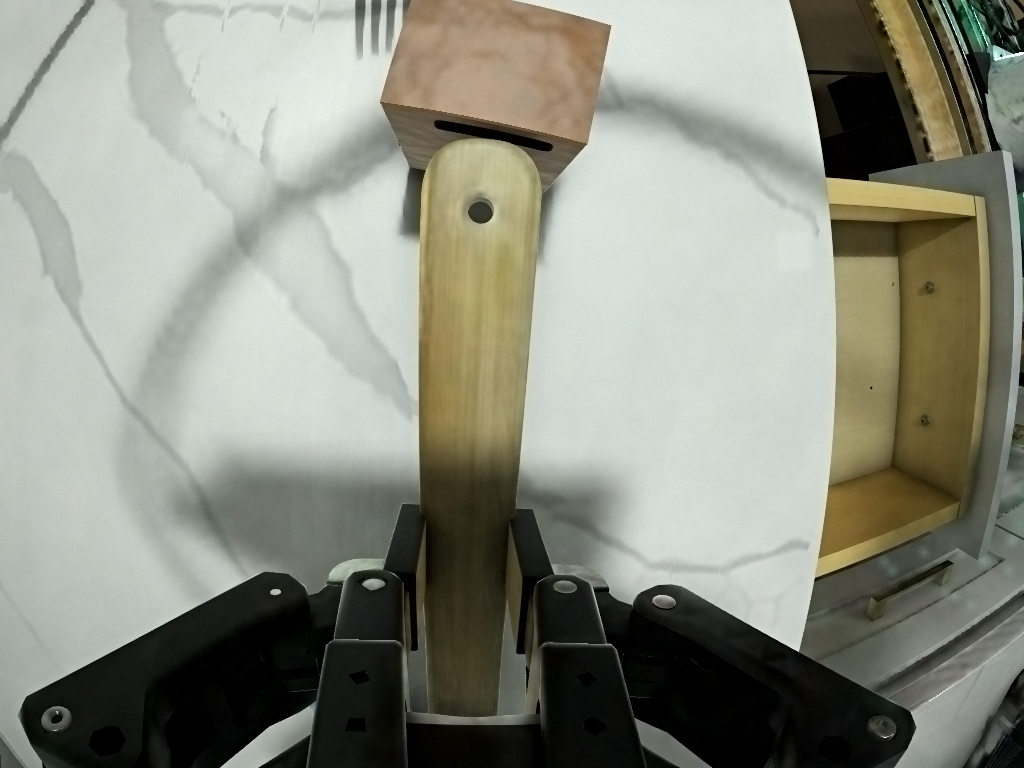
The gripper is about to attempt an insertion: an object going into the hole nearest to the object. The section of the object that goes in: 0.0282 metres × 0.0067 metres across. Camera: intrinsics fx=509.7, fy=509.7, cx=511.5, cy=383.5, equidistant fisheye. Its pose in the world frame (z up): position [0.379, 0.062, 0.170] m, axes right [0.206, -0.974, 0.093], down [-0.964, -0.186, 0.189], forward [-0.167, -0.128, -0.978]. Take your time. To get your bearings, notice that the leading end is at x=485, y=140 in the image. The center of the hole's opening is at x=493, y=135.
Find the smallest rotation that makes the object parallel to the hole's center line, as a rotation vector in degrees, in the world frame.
[0, 1, -8]

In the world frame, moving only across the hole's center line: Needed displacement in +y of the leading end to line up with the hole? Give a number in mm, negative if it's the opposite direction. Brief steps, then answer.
Move right ≈ 1.7 mm, along [0.00, -1.00, -0.02]
Move away from the camera ≈ 3.7 mm, along [0.00, 0.02, -1.00]
y: 1.7 × -1.0 + 3.7 × 0.02 = -1.6 mm
So: -1.6

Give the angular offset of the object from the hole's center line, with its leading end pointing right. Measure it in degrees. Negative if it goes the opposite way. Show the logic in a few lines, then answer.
Leading end at x=485, y=140
50 mm back along its center line: x=472, y=345
If it were straight, that would be at x=441, y=342
The difference has a component of 30.8 px right
At about 4.17 px/mm, that's 30.8 / 4.17 = 7.4 mm
Its back end leans asin(7.4 / 50) = 9° that way, so its leading end points left
So: -9

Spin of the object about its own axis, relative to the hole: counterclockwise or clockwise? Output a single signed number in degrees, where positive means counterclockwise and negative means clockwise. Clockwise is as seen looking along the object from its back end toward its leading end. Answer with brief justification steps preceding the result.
Across its leading end, its midline runs from x=451, y=138 to x=518, y=142
Matched to the hole, that would run from x=451, y=138 to x=518, y=142
So it's rolled about 0°
So: 0

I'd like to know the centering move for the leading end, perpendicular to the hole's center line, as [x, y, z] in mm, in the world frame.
[0.0, -1.7, -3.7]

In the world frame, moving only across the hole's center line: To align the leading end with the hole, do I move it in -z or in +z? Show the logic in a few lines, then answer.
Move right ≈ 1.7 mm, along [0.00, -1.00, -0.02]
Move away from the camera ≈ 3.7 mm, along [0.00, 0.02, -1.00]
z: 1.7 × -0.02 + 3.7 × -1.0 = -3.7 mm
So: -z

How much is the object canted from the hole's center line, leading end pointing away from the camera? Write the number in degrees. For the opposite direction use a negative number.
-1

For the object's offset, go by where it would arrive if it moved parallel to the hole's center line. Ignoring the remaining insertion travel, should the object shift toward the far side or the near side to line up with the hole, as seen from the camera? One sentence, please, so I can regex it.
It should shift toward the far side.

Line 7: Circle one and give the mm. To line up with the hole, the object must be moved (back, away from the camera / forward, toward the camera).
Back, away from the camera, 3.7 mm
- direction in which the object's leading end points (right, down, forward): [0.06, -0.98, -0.20]
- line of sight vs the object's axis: 75°
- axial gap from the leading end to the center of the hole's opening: 2.9 mm
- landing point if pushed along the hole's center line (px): x=487, y=129
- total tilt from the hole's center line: 9°
